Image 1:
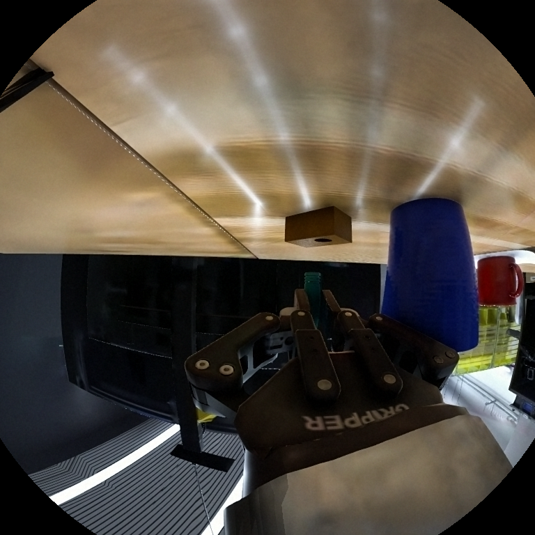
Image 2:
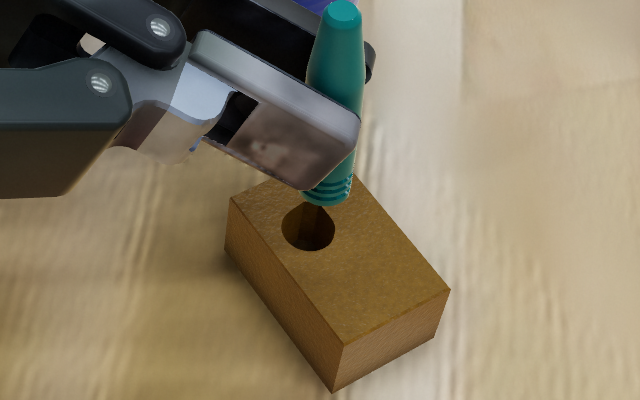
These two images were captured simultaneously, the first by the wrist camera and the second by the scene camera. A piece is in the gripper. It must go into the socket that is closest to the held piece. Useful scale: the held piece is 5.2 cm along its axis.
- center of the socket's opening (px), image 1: (323, 240)
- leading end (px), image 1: (313, 273)
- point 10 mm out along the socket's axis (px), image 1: (323, 252)
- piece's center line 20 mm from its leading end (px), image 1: (312, 298)
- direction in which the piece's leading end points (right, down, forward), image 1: [0.05, -0.99, 0.15]
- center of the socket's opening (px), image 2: (308, 225)
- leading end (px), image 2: (324, 183)
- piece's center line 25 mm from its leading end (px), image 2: (333, 106)
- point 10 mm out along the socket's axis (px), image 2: (313, 200)
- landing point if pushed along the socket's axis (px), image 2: (311, 251)
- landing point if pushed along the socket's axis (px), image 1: (314, 240)
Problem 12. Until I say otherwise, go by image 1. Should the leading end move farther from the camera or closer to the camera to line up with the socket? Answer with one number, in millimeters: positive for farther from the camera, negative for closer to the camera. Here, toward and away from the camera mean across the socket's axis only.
0
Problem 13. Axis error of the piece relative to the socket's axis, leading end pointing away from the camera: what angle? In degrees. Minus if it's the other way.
3
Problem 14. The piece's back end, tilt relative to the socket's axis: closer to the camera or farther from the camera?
closer
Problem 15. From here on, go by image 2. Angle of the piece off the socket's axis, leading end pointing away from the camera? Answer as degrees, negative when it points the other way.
0
